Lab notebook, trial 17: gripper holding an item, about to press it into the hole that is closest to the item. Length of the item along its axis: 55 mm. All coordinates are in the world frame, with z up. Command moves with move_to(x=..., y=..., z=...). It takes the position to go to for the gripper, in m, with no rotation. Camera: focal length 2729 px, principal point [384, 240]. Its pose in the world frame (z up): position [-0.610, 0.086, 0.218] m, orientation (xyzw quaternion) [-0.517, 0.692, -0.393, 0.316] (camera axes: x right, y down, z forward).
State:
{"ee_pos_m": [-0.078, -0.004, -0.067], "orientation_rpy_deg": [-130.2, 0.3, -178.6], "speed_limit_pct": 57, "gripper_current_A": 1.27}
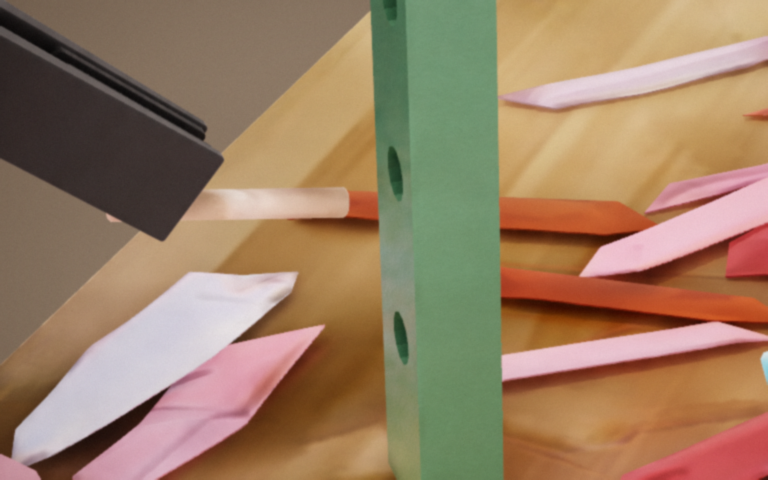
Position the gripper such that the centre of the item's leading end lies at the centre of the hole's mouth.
move_to(x=-0.078, y=-0.016, z=-0.062)
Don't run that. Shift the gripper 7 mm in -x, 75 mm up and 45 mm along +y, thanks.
move_to(x=-0.085, y=0.041, z=0.008)
